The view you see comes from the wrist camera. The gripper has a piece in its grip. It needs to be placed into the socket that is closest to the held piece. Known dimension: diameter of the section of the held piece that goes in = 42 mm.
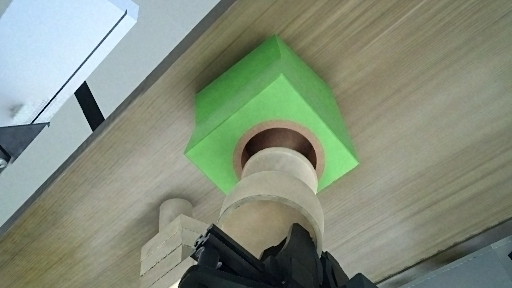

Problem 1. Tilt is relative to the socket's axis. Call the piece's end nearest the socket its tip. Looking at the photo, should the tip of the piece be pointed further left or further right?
It should be pointed further left.
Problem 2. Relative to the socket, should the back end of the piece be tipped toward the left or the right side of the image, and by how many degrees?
Toward the right side, 5 degrees
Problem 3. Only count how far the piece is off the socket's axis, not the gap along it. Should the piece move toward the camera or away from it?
toward
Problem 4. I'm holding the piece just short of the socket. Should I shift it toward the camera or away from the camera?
I should shift it toward the camera.
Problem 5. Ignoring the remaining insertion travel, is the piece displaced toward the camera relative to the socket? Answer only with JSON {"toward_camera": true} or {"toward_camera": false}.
{"toward_camera": false}
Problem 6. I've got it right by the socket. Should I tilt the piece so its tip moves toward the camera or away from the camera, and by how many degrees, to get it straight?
Tip toward the camera, 3°
